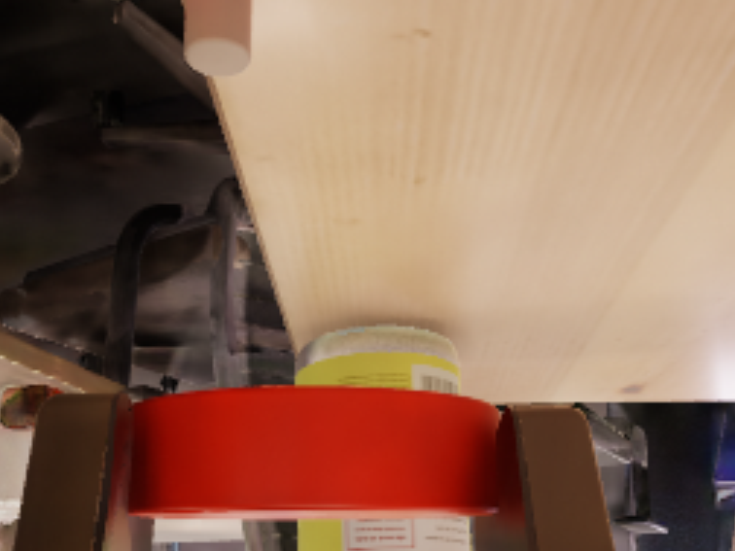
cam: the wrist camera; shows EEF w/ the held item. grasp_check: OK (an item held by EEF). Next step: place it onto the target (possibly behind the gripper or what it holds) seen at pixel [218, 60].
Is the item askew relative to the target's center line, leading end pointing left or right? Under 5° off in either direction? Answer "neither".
neither
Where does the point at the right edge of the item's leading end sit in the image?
[495, 413]
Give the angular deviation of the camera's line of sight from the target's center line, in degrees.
57°
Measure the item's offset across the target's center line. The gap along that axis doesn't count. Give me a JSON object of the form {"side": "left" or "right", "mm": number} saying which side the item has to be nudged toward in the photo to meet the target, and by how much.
{"side": "left", "mm": 9.9}
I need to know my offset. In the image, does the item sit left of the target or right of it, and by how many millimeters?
Right of it, 9.9 mm
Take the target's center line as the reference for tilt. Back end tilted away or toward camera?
away
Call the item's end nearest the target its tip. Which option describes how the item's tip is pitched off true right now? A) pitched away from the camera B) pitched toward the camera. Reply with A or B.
B
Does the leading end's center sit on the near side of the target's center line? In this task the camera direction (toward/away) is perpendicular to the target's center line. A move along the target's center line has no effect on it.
No
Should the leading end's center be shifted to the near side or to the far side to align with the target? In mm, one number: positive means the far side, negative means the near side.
-3.9
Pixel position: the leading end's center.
[312, 412]
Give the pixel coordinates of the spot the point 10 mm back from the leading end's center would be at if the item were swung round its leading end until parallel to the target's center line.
[312, 512]
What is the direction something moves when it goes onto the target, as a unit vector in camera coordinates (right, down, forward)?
[-0.01, -0.98, 0.21]
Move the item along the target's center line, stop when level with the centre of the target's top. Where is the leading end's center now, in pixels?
[312, 85]
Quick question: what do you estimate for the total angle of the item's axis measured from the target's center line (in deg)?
6°
